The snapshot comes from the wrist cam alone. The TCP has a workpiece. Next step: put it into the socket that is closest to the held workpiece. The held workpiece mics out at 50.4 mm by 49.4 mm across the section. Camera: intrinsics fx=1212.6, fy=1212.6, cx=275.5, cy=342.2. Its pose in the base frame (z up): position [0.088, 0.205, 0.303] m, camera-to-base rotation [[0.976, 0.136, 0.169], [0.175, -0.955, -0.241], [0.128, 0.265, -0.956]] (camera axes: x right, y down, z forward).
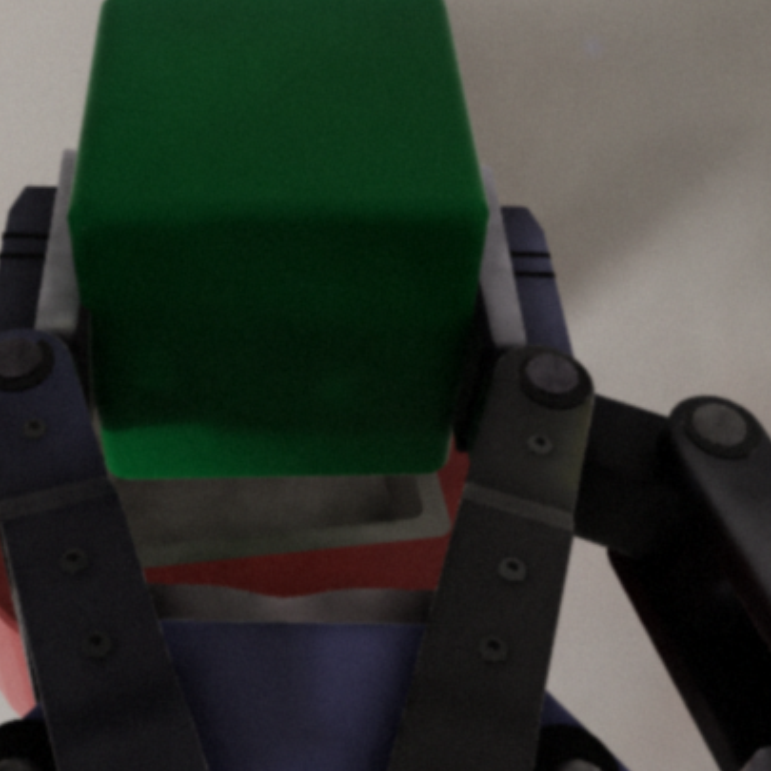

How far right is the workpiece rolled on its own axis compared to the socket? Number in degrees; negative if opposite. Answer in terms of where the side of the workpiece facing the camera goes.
-7
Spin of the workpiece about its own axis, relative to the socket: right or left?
Left
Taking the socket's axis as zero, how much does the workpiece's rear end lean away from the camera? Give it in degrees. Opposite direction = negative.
-1
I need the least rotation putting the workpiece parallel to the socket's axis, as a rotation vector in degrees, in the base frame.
[-1, 0, -1]
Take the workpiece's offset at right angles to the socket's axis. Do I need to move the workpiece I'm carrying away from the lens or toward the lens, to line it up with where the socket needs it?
I need to move it away from the lens.
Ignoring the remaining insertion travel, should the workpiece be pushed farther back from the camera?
Yes.
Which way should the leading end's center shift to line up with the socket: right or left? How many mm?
Left, 3.2 mm
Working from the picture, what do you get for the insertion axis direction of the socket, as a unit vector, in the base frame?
[0.20, -0.84, -0.50]
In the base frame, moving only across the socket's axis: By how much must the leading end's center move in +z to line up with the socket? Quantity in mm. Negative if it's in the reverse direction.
-6.9
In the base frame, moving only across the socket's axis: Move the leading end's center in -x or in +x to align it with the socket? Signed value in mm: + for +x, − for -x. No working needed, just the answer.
-2.9
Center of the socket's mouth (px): [254, 414]
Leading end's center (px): [274, 356]
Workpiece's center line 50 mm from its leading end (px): [275, 89]
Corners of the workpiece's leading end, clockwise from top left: [130, 251], [414, 248], [447, 481], [106, 485]
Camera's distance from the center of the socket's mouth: 21.4 cm
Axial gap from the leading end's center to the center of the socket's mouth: 22.7 mm
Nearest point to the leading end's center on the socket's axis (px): [255, 322]
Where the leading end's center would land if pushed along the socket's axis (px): [272, 447]
